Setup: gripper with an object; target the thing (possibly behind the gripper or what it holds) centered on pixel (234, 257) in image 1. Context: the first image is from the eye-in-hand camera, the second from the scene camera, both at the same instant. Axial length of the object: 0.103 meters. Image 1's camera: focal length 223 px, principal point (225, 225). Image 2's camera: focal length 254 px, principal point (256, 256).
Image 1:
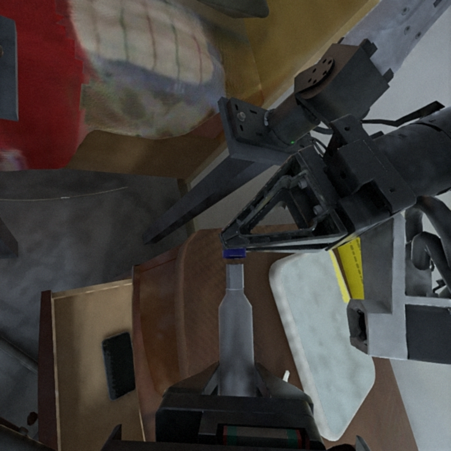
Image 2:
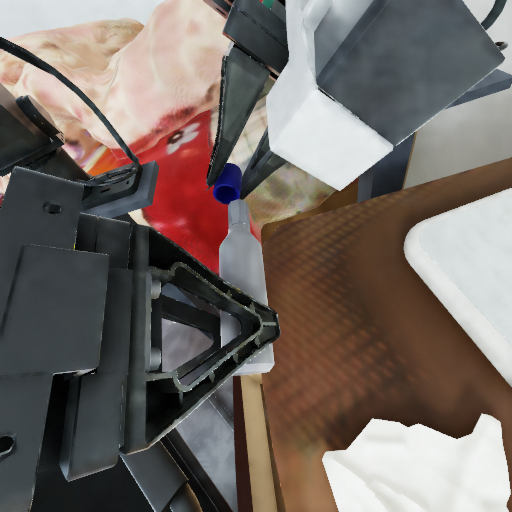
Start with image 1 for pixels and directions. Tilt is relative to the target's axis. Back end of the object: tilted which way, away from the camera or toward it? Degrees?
Away from the camera, 9°

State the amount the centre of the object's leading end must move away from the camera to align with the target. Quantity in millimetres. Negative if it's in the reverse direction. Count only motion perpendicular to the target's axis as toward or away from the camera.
-10.0

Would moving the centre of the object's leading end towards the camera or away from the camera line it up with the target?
Towards

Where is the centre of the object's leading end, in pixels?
(234, 264)

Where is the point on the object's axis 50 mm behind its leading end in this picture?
(236, 330)

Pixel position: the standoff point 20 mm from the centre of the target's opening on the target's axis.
(235, 284)

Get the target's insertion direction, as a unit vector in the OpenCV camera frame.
[-0.02, -0.96, 0.28]

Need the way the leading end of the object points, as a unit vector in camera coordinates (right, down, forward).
[-0.02, -0.99, 0.12]

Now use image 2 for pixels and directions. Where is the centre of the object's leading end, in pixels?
(238, 206)

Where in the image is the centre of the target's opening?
(226, 194)

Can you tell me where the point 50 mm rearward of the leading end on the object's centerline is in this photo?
(242, 273)

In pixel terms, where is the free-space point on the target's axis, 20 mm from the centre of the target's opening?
(222, 217)

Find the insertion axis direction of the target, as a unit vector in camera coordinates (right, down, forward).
[0.04, -0.83, 0.56]

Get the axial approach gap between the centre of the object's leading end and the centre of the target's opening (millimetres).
4.1 mm

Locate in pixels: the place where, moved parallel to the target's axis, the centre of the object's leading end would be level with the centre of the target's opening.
(238, 201)

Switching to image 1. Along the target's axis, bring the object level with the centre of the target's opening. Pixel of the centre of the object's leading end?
(234, 258)
